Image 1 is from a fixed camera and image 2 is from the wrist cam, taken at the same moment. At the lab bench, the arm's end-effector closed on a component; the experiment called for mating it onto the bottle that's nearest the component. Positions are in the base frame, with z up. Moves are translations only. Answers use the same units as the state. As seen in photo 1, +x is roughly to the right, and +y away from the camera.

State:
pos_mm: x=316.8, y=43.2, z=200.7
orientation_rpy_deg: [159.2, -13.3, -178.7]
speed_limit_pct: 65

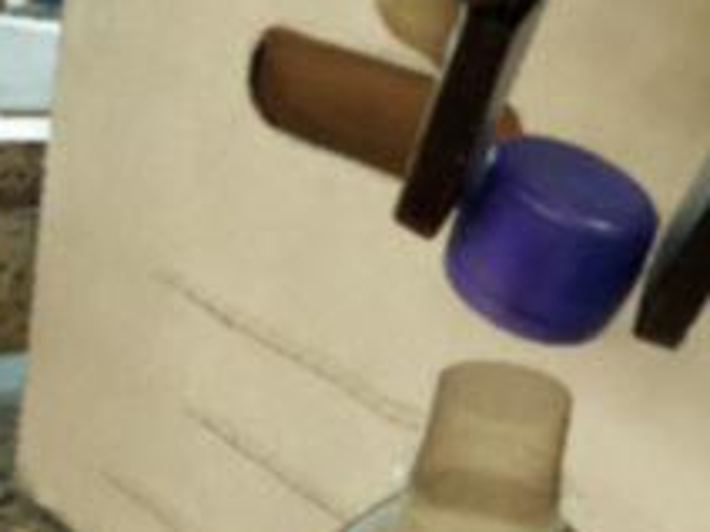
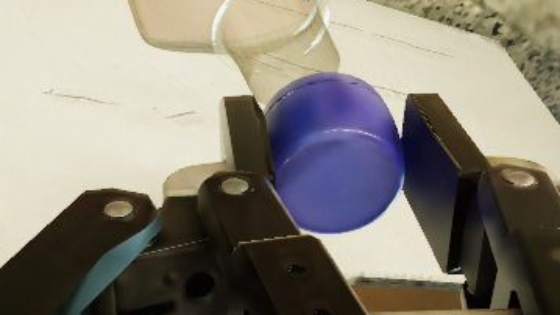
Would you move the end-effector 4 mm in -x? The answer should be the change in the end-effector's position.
x=-4.0, y=0.0, z=0.0
